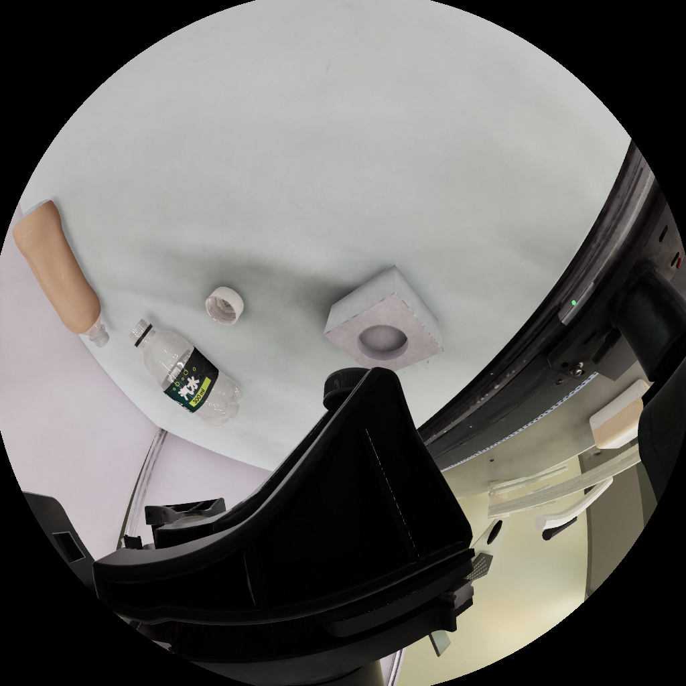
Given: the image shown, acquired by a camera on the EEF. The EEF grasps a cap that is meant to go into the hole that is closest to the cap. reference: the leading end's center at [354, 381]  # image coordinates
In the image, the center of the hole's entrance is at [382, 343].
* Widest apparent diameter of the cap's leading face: 59 px
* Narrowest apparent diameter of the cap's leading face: 28 px
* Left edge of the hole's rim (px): [356, 341]
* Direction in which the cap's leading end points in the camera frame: [0.01, -0.79, 0.61]
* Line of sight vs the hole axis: 46.8°
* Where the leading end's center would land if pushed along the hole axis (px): [362, 329]

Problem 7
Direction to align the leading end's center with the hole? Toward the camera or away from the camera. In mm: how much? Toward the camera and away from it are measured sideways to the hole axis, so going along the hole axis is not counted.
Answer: Away, 11 mm

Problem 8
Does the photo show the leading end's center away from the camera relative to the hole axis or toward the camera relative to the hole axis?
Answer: Toward

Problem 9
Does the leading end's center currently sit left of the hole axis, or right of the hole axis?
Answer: Left

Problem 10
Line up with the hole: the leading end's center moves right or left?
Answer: Right

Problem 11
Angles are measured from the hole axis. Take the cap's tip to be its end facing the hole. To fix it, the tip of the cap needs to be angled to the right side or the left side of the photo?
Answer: It needs to be angled to the right side.

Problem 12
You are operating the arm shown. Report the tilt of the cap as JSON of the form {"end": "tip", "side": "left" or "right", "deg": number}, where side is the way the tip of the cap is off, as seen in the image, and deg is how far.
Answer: {"end": "tip", "side": "left", "deg": 8.0}

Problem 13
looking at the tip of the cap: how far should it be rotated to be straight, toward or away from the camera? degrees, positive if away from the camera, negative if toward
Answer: +5.6°

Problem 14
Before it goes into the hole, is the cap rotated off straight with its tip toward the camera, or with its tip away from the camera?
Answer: It's rotated with its tip toward the camera.
